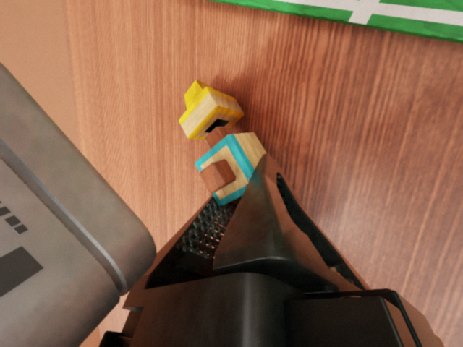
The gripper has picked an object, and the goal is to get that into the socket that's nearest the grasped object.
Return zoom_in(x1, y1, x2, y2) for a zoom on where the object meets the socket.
zoom_in(140, 70, 270, 200)
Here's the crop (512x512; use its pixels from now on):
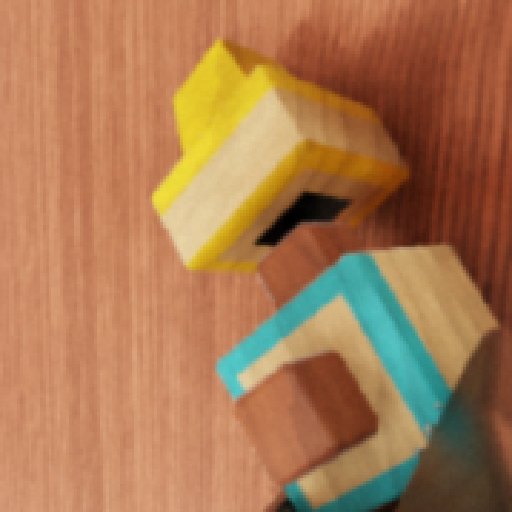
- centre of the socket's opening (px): (304, 222)
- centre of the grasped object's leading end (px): (299, 241)
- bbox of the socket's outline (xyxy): [251, 191, 355, 249]
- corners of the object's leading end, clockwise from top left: (246, 268), (300, 217), (349, 216), (297, 262)
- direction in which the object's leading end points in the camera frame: [-0.50, -0.86, 0.07]
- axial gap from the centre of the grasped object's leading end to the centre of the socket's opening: 5.9 mm
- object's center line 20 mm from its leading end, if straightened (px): (356, 346)
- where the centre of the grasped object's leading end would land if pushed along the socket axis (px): (282, 212)
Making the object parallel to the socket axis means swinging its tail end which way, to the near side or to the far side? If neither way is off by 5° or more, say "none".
near side
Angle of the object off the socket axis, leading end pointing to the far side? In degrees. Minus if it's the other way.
-6
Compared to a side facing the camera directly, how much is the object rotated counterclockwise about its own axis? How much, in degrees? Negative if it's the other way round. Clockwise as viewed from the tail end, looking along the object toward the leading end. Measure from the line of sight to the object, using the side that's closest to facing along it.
33
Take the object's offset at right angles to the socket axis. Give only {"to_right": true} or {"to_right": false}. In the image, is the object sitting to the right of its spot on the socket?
{"to_right": false}
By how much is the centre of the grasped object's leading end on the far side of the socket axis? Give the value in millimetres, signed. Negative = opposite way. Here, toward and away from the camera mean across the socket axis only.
-7.1
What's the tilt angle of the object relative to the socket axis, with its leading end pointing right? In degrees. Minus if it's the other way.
-1
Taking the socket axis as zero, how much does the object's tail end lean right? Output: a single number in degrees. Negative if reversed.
1
